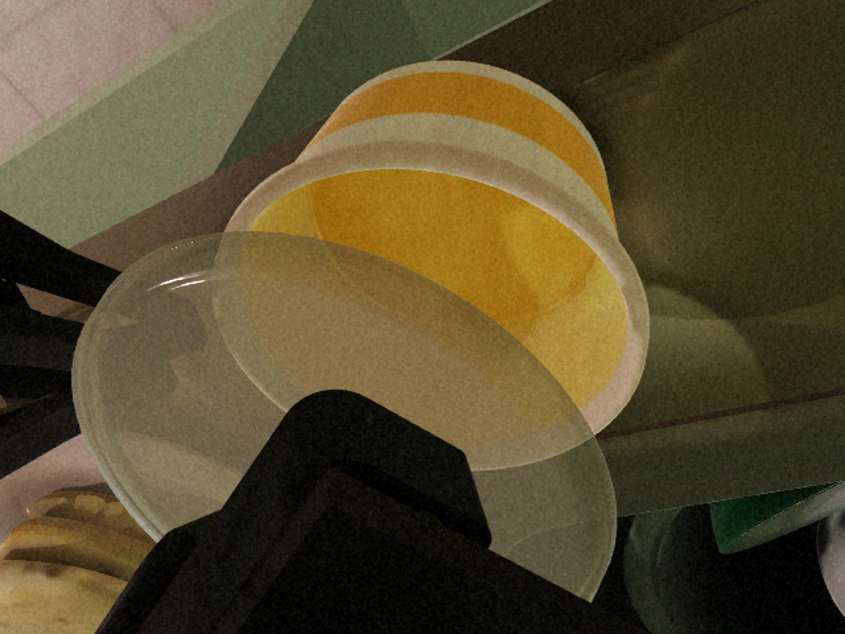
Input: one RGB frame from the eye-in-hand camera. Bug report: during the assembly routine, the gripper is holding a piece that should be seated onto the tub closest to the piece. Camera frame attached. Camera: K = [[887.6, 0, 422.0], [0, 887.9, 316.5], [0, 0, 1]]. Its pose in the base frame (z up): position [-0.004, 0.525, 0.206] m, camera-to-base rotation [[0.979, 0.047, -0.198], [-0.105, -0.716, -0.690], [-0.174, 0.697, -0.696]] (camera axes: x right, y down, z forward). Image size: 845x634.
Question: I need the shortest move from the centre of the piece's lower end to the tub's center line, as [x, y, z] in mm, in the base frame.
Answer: [11.0, -2.6, 0.0]
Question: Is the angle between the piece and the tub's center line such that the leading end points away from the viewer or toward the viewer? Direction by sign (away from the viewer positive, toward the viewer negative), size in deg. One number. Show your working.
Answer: If it were straight, the piece would be seen about 57° from end-on
It's seen about 53° from end-on
Its rear end leans 57 - 53 = 4° toward the viewer, so its leading end points away from the viewer
Answer: 4
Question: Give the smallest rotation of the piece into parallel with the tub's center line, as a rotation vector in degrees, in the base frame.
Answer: [7, 8, 0]
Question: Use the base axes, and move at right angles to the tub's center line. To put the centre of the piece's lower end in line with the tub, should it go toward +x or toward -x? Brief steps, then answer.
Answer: Move to the right ≈ 11.3 mm, along [0.95, -0.30, 0.00]
Move away from the viewer ≈ -0.8 mm, along [-0.30, -0.95, 0.00]
x: 11.3 × 0.95 + -0.8 × -0.3 = 11.0 mm
Answer: +x
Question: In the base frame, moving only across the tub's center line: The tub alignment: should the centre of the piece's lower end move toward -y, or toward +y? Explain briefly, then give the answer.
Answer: Move to the right ≈ 11.3 mm, along [0.95, -0.30, 0.00]
Move away from the viewer ≈ -0.8 mm, along [-0.30, -0.95, 0.00]
y: 11.3 × -0.3 + -0.8 × -0.95 = -2.6 mm
Answer: -y
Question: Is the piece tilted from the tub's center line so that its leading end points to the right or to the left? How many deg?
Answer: right, 10 degrees
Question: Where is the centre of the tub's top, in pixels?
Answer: (422, 339)
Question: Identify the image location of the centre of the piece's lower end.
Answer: (335, 469)
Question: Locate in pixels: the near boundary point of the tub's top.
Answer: (474, 165)
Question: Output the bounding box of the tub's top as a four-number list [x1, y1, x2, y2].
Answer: [211, 157, 647, 470]
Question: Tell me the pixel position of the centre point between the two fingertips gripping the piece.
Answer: (321, 486)
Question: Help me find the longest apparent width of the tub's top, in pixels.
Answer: 444 px
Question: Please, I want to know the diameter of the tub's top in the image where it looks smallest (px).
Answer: 303 px
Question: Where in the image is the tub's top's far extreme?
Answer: (386, 461)
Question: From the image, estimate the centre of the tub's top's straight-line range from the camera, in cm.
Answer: 21.3 cm
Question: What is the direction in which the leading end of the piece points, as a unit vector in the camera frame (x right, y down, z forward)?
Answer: [0.32, -0.59, 0.74]
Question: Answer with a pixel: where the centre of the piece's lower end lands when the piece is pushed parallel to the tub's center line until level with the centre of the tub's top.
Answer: (376, 329)
